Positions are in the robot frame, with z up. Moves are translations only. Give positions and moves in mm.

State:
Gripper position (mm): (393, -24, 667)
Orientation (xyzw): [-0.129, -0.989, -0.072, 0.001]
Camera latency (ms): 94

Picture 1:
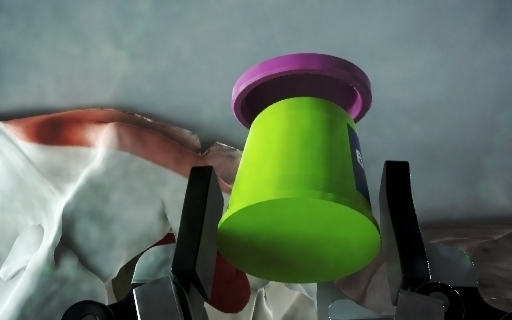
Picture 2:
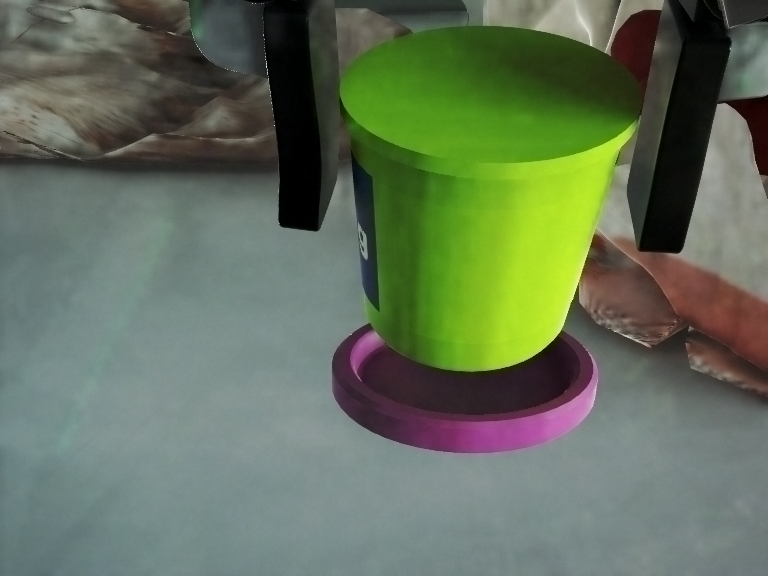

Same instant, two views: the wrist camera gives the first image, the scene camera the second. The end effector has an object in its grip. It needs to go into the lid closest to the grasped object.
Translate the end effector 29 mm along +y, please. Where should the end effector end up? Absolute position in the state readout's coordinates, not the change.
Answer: (393, 5, 667)
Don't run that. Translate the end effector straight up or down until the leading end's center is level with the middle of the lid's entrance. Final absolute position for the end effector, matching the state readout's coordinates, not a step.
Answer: (393, -24, 656)
